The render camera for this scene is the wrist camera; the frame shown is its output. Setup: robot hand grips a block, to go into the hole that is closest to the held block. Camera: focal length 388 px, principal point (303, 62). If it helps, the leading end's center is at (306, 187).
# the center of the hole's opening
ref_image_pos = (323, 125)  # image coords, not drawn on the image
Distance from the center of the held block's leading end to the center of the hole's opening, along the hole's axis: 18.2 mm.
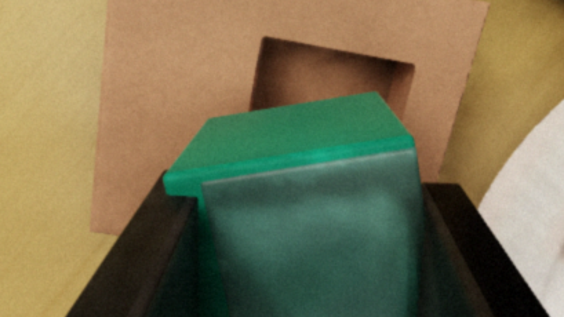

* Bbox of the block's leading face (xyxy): [206, 89, 400, 277]
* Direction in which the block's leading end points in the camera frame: [0.00, -0.16, 0.99]
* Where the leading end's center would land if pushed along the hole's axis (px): (304, 146)

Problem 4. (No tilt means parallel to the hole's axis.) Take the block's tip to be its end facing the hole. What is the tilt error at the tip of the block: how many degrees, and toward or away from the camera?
4° away from the camera

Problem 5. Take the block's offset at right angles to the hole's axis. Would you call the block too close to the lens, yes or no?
No

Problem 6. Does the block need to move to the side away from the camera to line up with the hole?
No

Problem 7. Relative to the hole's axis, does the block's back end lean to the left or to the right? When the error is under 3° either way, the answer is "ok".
ok

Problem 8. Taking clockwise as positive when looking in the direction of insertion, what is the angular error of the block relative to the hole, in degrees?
-20°

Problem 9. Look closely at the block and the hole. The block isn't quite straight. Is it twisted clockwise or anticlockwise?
anticlockwise
